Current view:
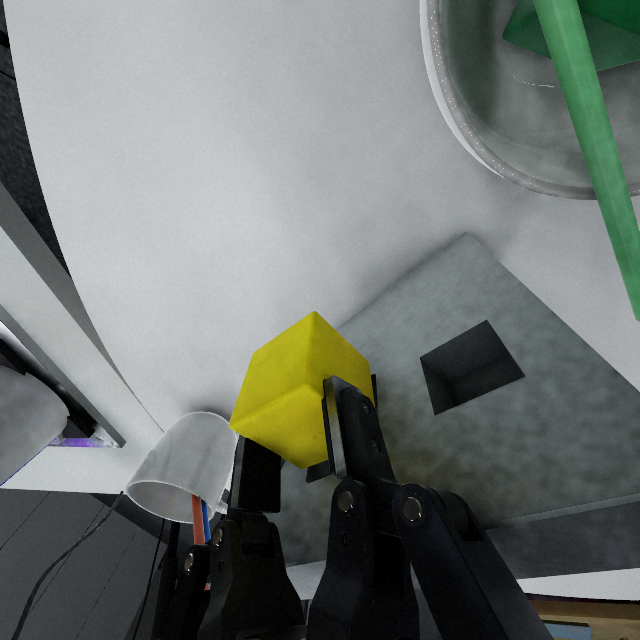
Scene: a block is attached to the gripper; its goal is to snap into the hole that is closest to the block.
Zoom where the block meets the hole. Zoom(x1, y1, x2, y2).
zoom(170, 310, 410, 550)
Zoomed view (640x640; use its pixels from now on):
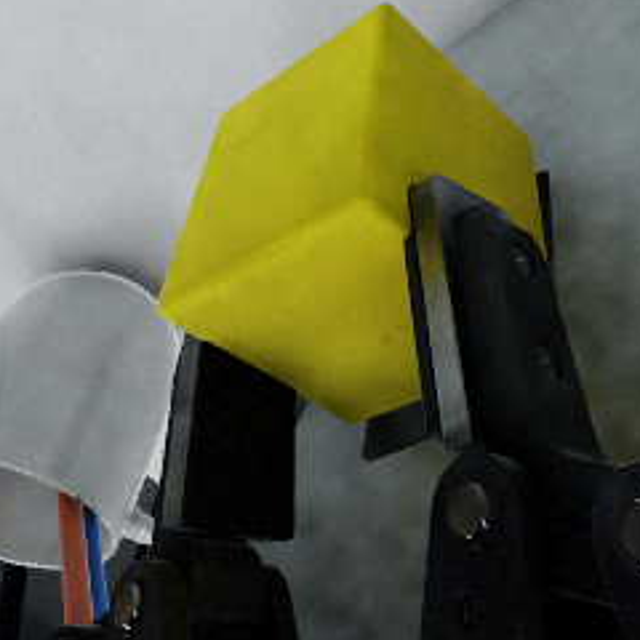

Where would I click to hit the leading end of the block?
(447, 275)

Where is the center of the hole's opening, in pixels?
(459, 308)

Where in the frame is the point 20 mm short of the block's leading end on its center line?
(384, 228)

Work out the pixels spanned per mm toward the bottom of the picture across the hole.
4.9

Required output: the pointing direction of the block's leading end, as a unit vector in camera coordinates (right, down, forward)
[0.66, 0.62, 0.43]

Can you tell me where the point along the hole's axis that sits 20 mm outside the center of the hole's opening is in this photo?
(391, 259)

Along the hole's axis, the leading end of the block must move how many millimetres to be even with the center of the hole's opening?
6.8 mm

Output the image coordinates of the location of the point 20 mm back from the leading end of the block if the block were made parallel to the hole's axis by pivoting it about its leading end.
(378, 224)

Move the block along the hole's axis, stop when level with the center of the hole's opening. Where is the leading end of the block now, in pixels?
(470, 292)

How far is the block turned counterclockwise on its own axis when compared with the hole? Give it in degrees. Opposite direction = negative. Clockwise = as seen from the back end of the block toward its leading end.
1

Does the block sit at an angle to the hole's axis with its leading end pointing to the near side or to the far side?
Far side

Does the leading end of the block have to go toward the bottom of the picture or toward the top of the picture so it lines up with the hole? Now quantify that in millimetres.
Down, 3.9 mm

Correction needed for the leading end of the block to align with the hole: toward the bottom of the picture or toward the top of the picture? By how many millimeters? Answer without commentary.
Down, 3.9 mm

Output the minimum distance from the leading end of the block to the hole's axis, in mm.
3.9 mm
